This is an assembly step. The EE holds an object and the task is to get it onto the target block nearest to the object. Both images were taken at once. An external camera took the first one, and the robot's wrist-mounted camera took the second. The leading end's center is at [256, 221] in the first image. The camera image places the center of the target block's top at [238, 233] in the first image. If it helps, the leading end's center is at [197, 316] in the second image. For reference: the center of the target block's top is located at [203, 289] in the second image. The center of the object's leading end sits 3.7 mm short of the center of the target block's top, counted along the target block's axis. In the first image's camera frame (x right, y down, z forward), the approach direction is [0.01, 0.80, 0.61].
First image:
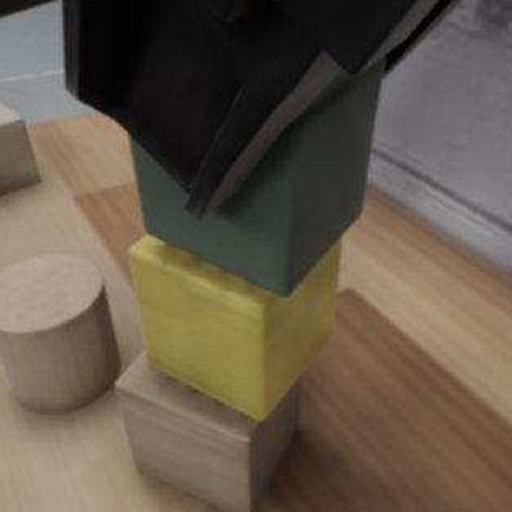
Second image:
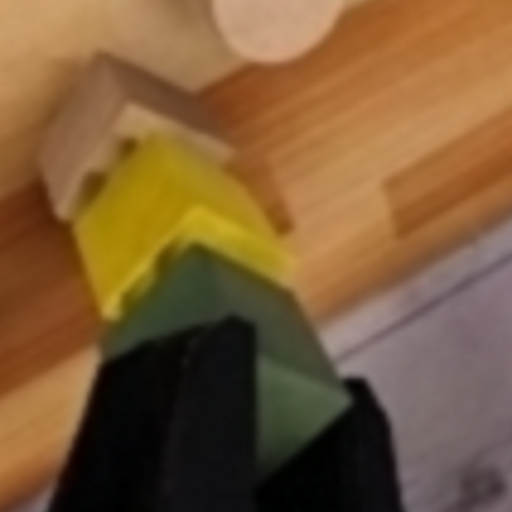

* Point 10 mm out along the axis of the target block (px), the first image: [236, 183]
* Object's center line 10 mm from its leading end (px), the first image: [257, 170]
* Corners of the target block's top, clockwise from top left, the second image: [196, 205], [299, 260], [209, 359], [99, 320]
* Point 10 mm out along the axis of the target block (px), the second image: [222, 324]
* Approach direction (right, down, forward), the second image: [-0.39, -0.55, 0.74]
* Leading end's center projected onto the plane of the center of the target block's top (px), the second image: [191, 303]
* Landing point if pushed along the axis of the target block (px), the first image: [256, 239]
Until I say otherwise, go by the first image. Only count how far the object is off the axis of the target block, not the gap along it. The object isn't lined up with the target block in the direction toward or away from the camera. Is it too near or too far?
Too near
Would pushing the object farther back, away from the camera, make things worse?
No
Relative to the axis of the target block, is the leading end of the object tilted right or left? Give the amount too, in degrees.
Left, 1°
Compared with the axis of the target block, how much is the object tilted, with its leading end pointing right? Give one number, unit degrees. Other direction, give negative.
-1
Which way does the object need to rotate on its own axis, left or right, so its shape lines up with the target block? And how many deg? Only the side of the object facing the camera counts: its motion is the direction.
Right, 1°
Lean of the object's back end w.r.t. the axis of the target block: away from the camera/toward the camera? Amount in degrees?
Toward, 4°
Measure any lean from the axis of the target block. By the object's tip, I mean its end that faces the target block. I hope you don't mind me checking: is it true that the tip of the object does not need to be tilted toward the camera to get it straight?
No
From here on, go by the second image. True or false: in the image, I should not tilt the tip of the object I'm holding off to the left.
False
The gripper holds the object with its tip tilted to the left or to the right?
The tip is tilted to the right.
